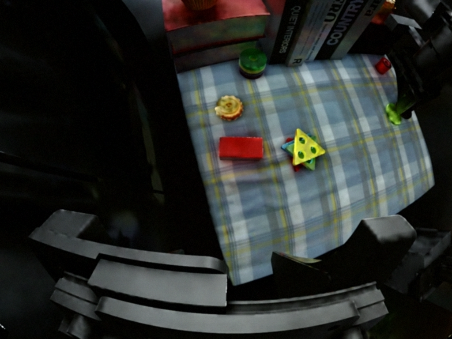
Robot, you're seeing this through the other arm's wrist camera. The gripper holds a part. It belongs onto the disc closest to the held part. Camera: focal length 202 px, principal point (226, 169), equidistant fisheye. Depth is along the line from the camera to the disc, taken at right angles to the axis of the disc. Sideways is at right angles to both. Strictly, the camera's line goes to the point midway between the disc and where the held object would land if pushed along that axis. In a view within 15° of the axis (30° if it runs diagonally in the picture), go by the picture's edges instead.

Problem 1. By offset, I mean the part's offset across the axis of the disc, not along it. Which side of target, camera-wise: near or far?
Far.
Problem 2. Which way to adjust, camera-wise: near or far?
Near.
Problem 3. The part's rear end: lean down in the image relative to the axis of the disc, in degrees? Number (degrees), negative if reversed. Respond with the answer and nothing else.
-13
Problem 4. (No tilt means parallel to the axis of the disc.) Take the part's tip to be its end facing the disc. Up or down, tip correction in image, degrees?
Up 13°
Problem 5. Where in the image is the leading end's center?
(402, 110)
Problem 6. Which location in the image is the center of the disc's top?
(394, 113)
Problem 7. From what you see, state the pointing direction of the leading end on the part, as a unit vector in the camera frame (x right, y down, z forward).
[0.09, 0.35, 0.93]
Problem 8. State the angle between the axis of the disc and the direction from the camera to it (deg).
52
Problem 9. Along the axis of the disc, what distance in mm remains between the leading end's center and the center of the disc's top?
Unclear from this far: about 0 to 24 mm. A closer look would help.
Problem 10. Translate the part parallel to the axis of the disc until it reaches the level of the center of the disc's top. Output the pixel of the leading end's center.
(400, 111)
